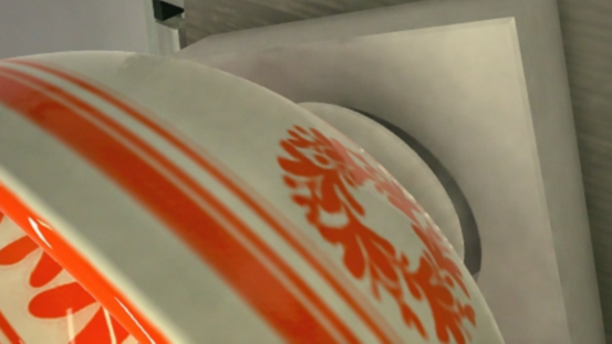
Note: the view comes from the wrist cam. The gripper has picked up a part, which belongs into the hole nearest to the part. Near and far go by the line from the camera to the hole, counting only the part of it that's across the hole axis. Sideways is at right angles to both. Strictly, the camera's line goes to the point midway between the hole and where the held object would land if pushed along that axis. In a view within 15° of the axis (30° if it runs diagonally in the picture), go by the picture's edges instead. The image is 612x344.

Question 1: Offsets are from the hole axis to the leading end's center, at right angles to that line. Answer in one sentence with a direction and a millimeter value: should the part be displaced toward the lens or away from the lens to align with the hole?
It should be displaced 6.0 mm away from the lens.
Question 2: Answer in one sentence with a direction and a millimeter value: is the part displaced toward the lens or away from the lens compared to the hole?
It is displaced 6.0 mm toward the lens.
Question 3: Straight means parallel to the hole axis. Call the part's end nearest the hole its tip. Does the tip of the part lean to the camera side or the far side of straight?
It leans to the camera side, by 6°.
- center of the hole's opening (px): (361, 219)
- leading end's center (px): (356, 204)
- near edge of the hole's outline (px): (429, 150)
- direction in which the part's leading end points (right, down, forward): [0.58, -0.53, 0.62]
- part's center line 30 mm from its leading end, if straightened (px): (262, 301)
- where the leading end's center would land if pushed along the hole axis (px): (364, 196)
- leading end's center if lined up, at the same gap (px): (353, 228)
